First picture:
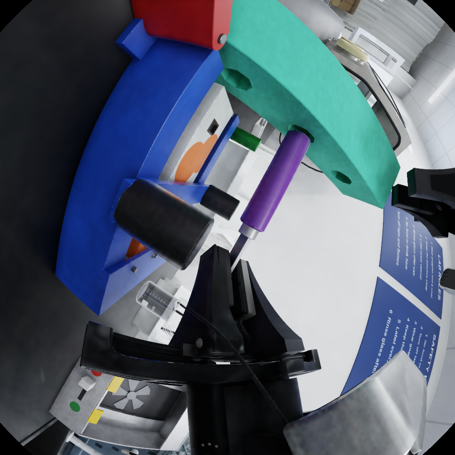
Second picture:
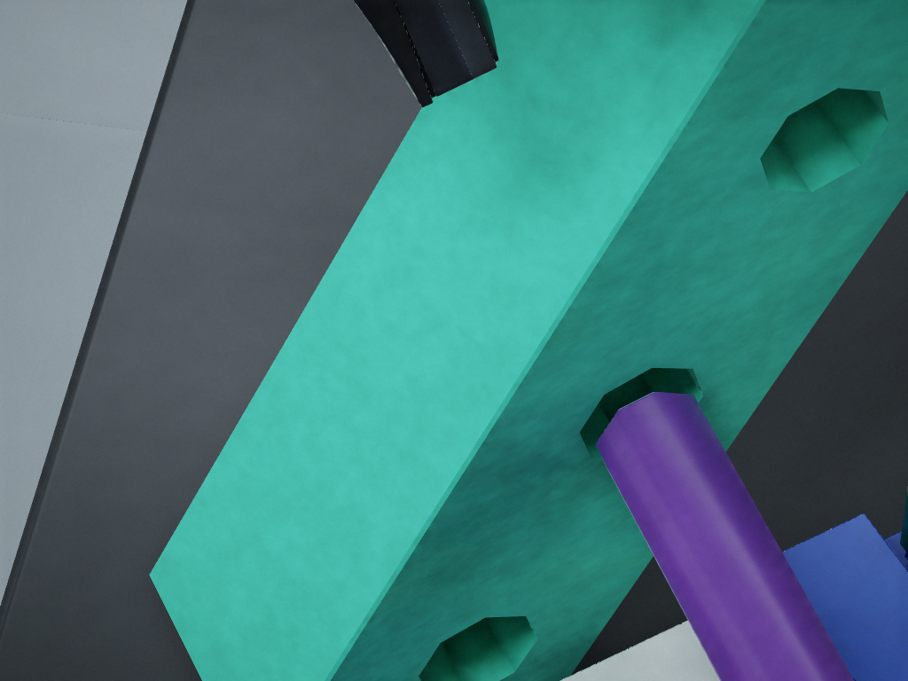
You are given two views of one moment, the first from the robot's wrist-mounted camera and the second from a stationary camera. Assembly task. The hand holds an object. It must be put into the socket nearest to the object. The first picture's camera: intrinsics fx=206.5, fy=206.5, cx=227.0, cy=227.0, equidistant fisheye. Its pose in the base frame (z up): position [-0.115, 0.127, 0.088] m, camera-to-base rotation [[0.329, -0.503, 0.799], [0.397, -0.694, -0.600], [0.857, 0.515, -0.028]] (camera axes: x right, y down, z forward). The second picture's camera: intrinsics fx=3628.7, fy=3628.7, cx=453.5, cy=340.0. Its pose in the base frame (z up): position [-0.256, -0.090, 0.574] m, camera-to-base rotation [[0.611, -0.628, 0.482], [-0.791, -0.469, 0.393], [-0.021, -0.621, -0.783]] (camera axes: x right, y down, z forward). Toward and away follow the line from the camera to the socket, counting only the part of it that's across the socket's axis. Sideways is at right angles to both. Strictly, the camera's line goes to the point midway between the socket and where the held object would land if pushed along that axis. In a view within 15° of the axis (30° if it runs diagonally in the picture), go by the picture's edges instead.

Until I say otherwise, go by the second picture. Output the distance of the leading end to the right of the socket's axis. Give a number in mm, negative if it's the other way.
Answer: 0
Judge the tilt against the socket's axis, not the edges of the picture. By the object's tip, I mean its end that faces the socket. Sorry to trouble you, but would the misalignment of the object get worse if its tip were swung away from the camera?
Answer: Yes
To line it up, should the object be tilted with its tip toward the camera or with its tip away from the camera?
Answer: Tilt it 3° with its tip toward the camera.
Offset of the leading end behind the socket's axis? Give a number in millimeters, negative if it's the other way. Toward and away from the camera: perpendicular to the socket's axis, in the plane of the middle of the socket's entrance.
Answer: 0
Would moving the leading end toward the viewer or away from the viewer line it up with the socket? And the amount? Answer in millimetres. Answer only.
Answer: 0 mm
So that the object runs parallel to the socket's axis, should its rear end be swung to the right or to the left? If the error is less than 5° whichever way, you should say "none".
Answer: none
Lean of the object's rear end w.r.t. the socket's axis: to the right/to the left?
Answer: Left
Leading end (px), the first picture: (299, 136)
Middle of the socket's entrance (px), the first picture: (301, 133)
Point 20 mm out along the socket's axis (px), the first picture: (288, 155)
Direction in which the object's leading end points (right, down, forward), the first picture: [0.48, -0.87, -0.10]
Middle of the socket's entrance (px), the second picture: (641, 413)
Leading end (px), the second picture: (646, 424)
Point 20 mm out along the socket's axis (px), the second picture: (697, 502)
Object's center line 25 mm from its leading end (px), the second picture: (707, 536)
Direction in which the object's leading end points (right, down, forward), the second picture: [-0.36, -0.70, 0.61]
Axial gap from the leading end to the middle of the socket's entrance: 2 mm
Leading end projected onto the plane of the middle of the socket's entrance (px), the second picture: (639, 414)
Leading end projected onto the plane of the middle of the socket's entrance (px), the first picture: (301, 133)
